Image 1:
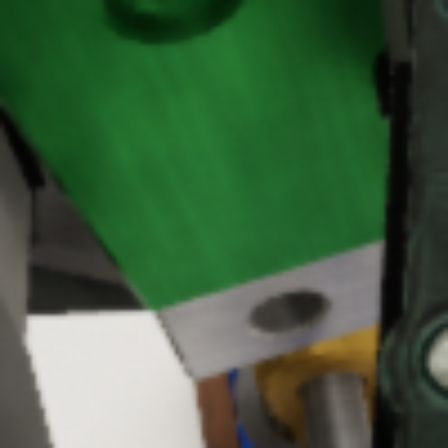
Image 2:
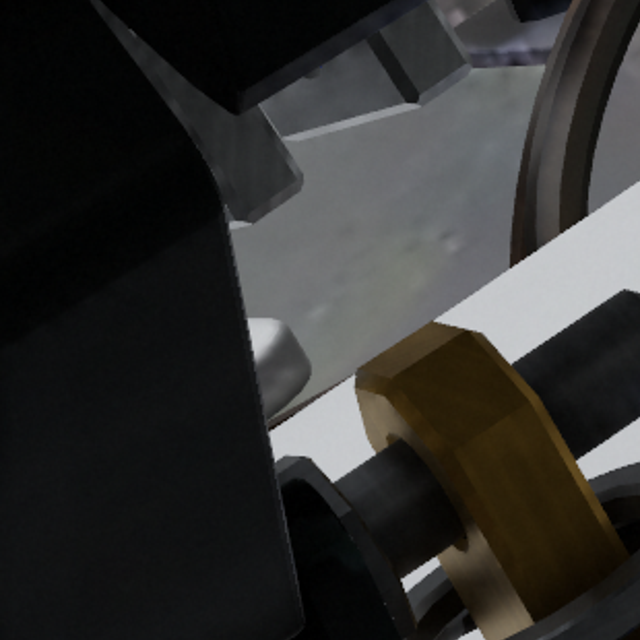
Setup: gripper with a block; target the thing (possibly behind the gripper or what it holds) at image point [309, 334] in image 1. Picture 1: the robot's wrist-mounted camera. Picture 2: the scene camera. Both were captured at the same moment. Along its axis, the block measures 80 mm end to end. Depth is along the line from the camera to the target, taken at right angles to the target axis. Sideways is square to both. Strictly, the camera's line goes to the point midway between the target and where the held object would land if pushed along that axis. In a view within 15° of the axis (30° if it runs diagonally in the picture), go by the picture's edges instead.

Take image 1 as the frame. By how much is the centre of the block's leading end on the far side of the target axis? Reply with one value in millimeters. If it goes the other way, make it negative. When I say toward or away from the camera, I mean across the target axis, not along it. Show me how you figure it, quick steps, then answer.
Image 1: bottom at (278, 281), target at (309, 334)
Image 2: bottom at (298, 165), target at (411, 348)
Let g be the gap along the axis, d the offset away from image 1's camera, and s the offset to the right in image 1
s ≈ -0.2 mm
In image 1 it looks 7.2 mm out along the axis: 0.47 g + 0.88 d = 7.2
In image 2 it looks 14.3 mm out along the axis: 0.97 g - 0.11 d + 0.2 s = 14.3
Solving: g = 14.8 mm, d = 0.3 mm
Answer: 0.3
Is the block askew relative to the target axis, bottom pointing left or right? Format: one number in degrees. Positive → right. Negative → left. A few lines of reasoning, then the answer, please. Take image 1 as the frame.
Bottom at (278, 281)
30 mm back along its center line: (228, 134)
If it were straight, that would be at (203, 144)
The difference has a component of 26.7 px right
At about 10.23 px/mm, that's 26.7 / 10.23 = 2.6 mm
Its back end leans asin(2.6 / 30) = 5° that way, so its bottom points left
Answer: -5
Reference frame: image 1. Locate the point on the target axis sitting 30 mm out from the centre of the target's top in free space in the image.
(246, 219)
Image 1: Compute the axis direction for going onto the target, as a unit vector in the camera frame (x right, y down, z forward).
[0.26, 0.55, 0.80]
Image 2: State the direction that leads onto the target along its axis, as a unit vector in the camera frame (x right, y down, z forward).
[0.46, 0.83, 0.30]
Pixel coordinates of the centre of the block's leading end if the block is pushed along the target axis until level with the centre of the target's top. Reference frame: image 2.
(410, 351)
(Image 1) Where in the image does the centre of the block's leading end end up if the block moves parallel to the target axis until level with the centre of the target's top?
(307, 333)
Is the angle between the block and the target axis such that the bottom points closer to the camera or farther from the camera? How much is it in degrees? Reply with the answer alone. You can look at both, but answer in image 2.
5° closer
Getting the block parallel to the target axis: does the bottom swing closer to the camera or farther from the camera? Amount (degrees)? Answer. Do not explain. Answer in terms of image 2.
5° farther
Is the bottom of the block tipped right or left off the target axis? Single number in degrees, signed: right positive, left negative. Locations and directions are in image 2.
2
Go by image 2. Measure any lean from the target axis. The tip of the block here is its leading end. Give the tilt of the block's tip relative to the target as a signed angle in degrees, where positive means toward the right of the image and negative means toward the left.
+2°
